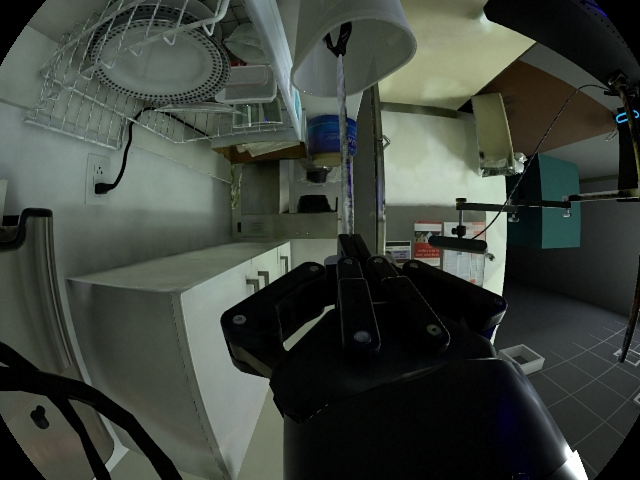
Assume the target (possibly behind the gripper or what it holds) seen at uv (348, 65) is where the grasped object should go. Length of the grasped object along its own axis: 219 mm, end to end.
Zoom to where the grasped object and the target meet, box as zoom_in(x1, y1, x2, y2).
zoom_in(190, 0, 440, 250)
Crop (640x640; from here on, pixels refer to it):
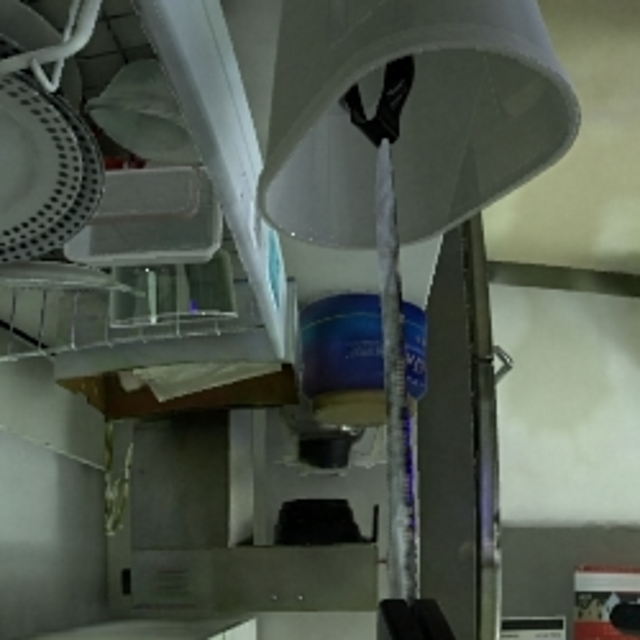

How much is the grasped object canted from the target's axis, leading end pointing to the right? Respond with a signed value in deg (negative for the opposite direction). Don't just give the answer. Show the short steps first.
Leading end at (383, 141)
50 mm back along its center line: (389, 225)
If it were straight, that would be at (388, 243)
The difference has a component of 2.3 px to the right
At about 2.77 px/mm, that's 2.3 / 2.77 = 0.8 mm
Its tail end leans asin(0.8 / 50) = 1° that way, so its leading end points to the left
=> -1

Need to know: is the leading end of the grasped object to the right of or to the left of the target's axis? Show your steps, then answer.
Leading end at (383, 141), target at (405, 167)
Gap along the axis ≈ 0.8 mm
Pushed straight in, it lands at (383, 140)
Its miss has a component of 20.2 px to the left
Scale that way ≈ 2.44 px/mm
Offset = 20.2 / 2.44 = 8.3 mm
=> Left

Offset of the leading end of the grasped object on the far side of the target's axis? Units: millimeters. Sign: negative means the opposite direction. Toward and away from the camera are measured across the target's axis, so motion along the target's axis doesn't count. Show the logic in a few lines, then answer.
Leading end at (383, 141), target at (405, 167)
Gap along the axis ≈ 0.8 mm
Pushed straight in, it lands at (383, 140)
Its miss has a component of 27.5 px nearer to the camera
Scale that way ≈ 1.36 px/mm
Offset = 27.5 / 1.36 = 20.2 mm
=> -20.2

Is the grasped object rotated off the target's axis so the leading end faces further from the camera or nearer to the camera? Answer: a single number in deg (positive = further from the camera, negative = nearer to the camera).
+13

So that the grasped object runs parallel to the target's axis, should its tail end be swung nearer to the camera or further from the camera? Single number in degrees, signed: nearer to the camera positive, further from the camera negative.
-13
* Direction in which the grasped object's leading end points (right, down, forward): [0.00, -0.99, 0.16]
